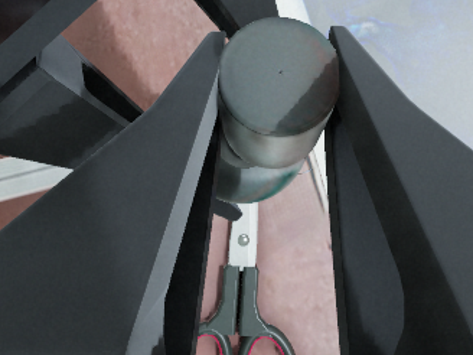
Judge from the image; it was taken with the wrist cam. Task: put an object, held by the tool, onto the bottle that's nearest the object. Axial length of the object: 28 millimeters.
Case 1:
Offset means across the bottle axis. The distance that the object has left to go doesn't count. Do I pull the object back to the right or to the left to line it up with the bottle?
left
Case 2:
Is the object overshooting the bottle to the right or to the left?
right
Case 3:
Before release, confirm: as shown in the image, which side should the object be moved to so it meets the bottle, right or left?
Left
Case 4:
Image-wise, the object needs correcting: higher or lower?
Lower
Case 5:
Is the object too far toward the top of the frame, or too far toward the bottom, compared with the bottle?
Too far toward the top
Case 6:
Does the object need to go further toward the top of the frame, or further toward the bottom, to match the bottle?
Further toward the bottom
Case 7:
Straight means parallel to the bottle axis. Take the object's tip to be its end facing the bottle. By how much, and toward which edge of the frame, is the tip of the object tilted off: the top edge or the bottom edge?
16° toward the bottom edge
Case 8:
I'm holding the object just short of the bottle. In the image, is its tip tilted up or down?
Down
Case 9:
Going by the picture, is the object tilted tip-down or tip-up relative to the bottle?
tip-down
